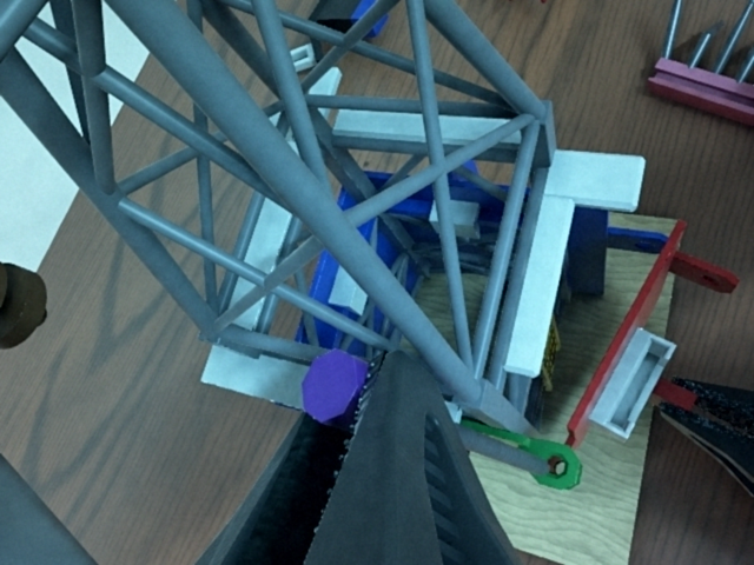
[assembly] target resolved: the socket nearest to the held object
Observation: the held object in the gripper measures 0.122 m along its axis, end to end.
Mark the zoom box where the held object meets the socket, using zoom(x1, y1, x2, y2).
zoom(480, 410, 600, 530)
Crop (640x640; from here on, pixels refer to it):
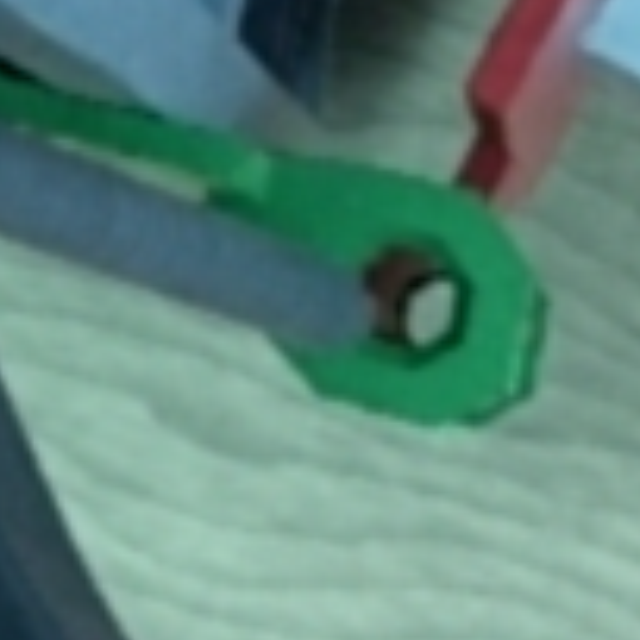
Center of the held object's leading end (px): (358, 319)
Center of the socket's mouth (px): (400, 295)
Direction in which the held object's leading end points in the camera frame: [0.58, 0.37, 0.72]
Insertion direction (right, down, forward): [0.32, 0.31, 0.90]

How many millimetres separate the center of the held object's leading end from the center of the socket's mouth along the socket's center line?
Can't tell exactly from nearly end-on: probably 0 to 22 mm. A look from the side would settle it.
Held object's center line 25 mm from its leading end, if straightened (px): (330, 307)
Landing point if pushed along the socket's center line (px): (362, 320)

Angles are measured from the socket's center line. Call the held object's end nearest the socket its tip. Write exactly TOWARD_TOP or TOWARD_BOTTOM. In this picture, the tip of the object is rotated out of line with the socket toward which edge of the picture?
TOWARD_BOTTOM

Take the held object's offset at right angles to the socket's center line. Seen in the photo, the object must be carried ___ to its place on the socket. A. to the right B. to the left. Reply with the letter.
A

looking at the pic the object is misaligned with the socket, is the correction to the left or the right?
to the right

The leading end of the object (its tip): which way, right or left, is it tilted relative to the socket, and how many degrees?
Right, 17.1°

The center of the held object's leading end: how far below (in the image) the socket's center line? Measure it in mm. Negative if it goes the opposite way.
2

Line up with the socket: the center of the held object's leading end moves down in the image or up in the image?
Up
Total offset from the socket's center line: 3 mm
